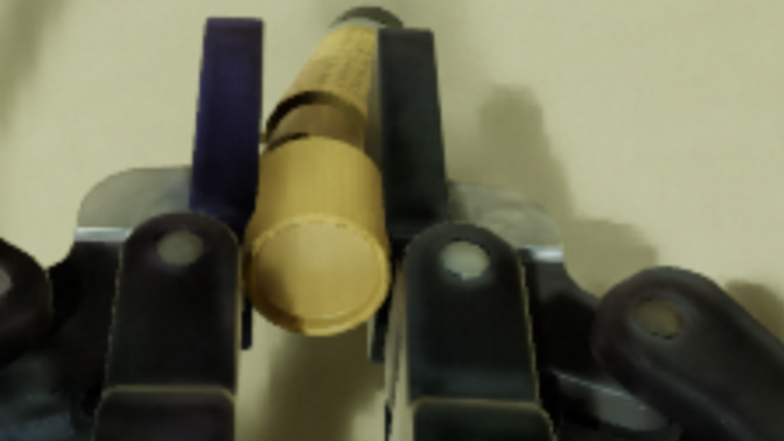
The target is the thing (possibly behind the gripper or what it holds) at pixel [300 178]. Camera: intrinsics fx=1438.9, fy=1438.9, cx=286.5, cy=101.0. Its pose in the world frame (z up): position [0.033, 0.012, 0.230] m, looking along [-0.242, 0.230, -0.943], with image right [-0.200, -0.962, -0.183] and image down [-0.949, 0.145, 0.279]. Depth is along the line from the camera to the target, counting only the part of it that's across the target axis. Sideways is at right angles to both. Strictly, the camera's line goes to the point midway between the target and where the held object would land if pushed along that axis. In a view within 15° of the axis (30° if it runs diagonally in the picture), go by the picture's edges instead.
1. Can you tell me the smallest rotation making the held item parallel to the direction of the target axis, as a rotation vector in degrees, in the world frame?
[-6, 15, 0]
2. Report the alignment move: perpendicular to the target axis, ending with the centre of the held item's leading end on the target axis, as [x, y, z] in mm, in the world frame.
[-3.0, 5.4, 0.0]
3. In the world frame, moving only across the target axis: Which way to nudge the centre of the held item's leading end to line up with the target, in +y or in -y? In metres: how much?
+y, 0.0054 m
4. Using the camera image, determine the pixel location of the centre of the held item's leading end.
(316, 194)
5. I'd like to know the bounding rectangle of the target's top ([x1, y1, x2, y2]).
[254, 133, 347, 221]
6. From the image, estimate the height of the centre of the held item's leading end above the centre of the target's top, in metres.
0.0163 m
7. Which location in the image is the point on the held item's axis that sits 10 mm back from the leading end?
(316, 247)
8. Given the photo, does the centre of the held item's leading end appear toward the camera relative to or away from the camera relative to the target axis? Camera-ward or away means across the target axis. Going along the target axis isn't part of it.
toward
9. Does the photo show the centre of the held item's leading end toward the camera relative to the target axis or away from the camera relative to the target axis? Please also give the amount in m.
toward, 0.0056 m
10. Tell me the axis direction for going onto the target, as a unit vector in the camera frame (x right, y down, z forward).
[0.18, -0.28, 0.94]
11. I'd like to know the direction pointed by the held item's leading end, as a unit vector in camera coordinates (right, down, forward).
[0.02, -0.50, 0.87]
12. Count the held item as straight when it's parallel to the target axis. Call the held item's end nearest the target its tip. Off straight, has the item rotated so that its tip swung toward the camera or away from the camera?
Toward the camera
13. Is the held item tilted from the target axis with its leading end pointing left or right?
left
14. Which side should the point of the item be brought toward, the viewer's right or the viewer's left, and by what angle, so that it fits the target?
The viewer's right, 14.2°
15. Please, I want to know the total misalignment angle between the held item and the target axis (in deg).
16.5°
